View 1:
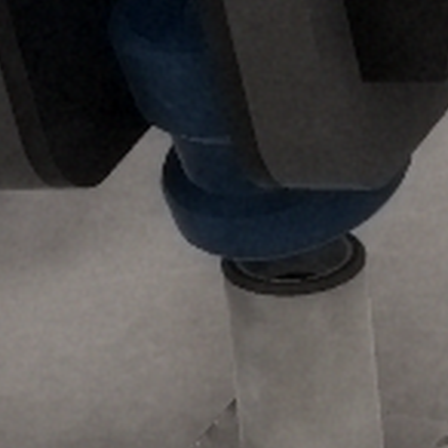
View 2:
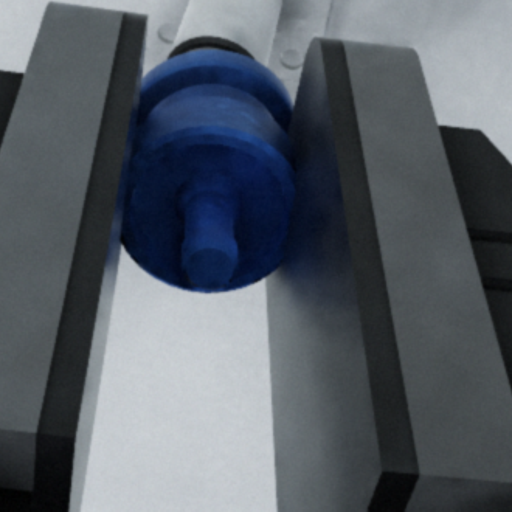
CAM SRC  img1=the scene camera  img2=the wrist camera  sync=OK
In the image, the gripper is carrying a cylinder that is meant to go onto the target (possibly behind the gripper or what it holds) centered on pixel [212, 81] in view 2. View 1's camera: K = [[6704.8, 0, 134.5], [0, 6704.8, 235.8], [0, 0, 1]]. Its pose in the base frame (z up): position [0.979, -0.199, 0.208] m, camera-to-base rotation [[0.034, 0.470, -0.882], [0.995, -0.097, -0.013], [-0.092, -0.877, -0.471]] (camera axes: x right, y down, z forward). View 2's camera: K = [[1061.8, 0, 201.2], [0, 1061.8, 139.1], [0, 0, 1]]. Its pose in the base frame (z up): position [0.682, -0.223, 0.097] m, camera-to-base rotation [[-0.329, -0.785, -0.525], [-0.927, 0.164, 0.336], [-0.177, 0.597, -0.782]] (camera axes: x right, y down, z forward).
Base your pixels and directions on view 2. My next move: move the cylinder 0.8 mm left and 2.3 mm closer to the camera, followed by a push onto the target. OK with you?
Not yet. Tilt the cylinder's back end 7 deg left and 15 deg farther from the camera, pivoting on its leading end. Then make that move, and push it straight on.
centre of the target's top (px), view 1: (292, 253)
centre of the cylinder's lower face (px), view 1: (295, 185)
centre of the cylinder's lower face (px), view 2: (208, 126)
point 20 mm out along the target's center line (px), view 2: (163, 241)
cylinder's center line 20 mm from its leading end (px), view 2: (210, 250)
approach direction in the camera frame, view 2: [0.18, -0.60, 0.78]
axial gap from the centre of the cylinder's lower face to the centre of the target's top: 3.1 mm
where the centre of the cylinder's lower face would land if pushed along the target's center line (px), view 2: (215, 105)
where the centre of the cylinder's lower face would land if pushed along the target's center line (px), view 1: (300, 232)
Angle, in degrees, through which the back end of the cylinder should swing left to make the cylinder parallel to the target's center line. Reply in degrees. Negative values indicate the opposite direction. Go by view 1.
-13
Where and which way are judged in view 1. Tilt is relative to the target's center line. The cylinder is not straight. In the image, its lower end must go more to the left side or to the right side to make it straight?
left
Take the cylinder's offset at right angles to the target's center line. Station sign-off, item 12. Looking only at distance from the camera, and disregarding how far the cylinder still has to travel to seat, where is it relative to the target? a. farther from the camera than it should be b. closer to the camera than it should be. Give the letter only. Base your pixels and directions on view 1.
a
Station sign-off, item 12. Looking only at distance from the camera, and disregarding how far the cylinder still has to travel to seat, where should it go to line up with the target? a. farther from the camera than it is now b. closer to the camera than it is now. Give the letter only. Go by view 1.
b
